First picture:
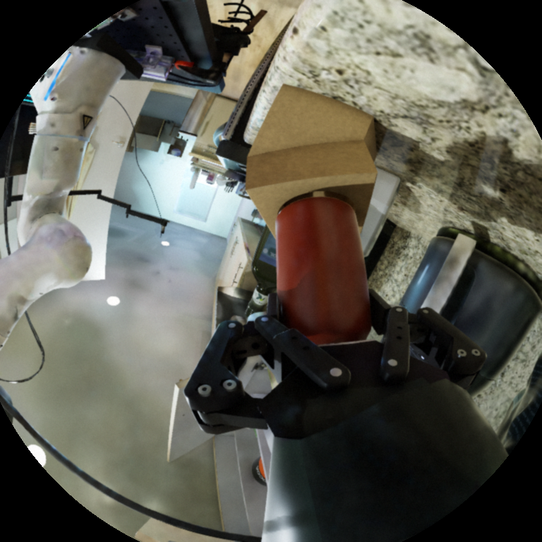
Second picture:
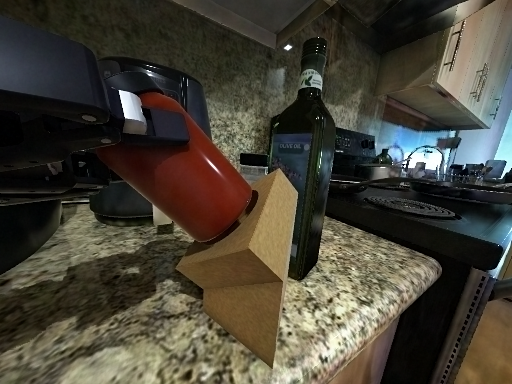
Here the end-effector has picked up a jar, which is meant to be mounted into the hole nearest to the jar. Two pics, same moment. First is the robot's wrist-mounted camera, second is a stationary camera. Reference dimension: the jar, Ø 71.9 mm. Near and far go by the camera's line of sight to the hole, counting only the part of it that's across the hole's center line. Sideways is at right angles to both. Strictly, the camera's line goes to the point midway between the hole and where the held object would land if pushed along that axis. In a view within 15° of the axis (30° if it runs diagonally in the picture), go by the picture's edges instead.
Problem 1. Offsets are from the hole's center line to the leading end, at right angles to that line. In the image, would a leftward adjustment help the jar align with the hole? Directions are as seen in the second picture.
No
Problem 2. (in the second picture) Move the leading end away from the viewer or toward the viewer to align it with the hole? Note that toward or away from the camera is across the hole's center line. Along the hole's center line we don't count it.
Away
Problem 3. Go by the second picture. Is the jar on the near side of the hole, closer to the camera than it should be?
Yes
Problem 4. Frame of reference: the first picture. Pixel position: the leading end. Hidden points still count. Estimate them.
(315, 218)
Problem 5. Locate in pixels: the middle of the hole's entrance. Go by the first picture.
(316, 215)
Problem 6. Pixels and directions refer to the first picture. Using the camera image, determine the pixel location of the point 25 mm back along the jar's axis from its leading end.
(318, 243)
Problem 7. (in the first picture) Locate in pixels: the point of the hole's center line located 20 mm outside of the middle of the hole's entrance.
(319, 234)
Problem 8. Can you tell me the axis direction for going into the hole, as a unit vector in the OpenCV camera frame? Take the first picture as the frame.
[-0.03, -0.96, 0.28]
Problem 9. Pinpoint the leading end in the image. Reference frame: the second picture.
(225, 213)
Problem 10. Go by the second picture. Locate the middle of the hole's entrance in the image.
(230, 214)
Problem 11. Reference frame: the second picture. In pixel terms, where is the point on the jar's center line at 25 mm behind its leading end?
(207, 195)
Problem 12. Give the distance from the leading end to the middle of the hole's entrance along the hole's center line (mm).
5.7
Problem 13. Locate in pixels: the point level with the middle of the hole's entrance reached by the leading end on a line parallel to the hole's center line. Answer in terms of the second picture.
(229, 217)
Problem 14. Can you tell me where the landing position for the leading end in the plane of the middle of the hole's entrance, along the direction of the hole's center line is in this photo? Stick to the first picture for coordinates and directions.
(314, 212)
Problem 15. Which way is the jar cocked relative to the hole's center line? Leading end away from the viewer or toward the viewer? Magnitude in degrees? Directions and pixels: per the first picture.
1° away
